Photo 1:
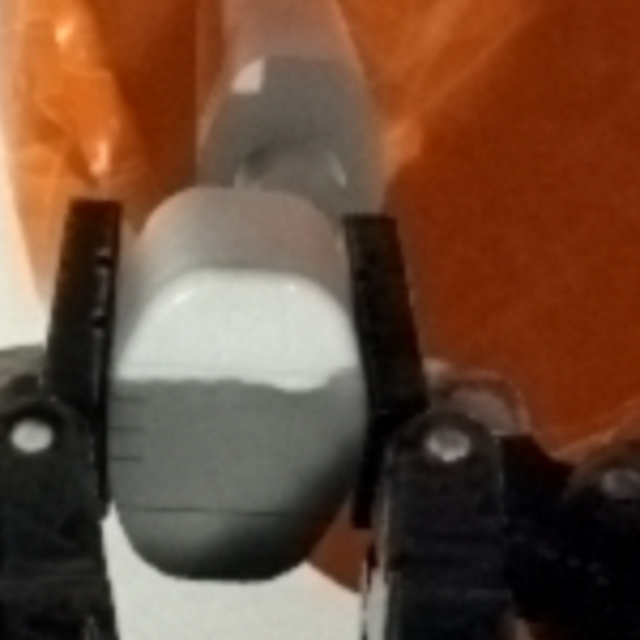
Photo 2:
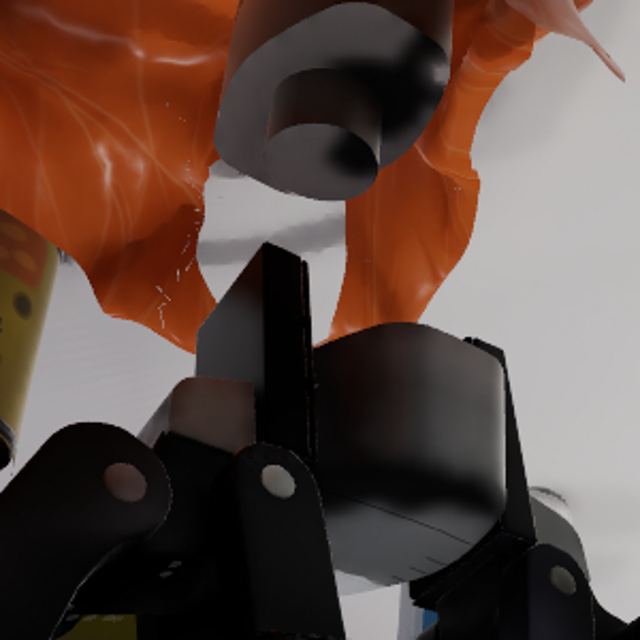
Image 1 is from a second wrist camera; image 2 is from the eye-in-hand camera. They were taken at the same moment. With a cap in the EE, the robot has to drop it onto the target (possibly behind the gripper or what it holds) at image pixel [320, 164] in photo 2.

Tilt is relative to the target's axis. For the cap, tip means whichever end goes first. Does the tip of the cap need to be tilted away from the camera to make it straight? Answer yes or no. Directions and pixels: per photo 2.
no
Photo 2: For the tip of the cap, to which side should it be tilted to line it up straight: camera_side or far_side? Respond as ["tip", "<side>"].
["tip", "camera_side"]
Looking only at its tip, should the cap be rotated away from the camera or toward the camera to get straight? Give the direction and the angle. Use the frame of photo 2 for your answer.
Toward the camera, 2°
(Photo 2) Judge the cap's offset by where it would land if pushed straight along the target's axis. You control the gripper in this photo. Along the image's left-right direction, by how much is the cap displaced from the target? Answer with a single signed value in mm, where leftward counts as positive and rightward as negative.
-9.9 mm
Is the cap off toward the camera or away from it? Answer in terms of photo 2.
away
